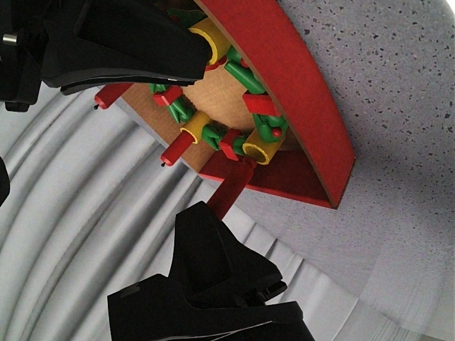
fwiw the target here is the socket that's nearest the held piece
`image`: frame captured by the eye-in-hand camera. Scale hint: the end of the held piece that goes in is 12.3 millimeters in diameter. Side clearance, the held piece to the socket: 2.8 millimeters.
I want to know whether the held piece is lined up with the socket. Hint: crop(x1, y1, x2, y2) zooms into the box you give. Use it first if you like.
crop(180, 110, 280, 210)
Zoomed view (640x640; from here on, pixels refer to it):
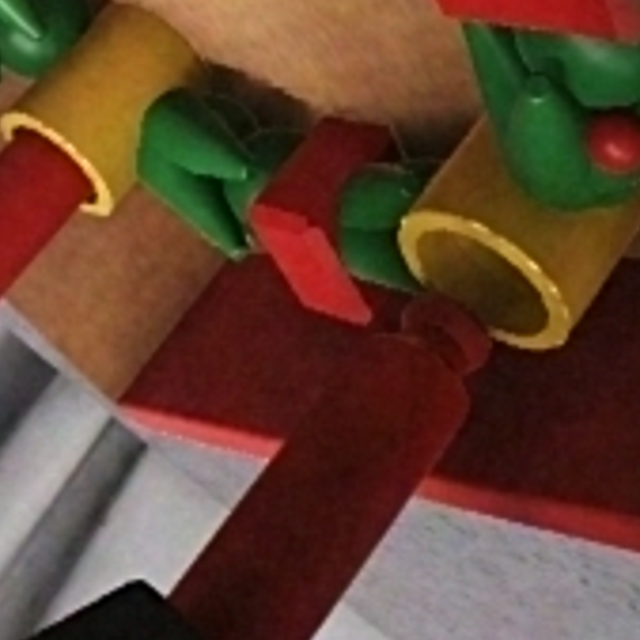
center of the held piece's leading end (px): [453, 323]
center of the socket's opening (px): [481, 283]
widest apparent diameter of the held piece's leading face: 96 px
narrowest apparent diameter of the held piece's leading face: 50 px
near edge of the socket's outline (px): [502, 254]
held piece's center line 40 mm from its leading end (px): [276, 569]
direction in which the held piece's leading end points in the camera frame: [0.55, -0.71, 0.43]
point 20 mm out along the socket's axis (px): [387, 413]
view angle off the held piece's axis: 58°
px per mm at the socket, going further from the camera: 3.7
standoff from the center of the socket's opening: 1.2 mm
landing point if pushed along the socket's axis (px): [458, 316]
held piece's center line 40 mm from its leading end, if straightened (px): [268, 578]
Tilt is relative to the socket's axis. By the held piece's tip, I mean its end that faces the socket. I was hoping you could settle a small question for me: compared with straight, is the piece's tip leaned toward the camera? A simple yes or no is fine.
No
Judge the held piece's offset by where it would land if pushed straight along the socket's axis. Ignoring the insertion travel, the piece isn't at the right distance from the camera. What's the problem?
It's too far from the camera.
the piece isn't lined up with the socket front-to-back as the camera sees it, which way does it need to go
forward, toward the camera
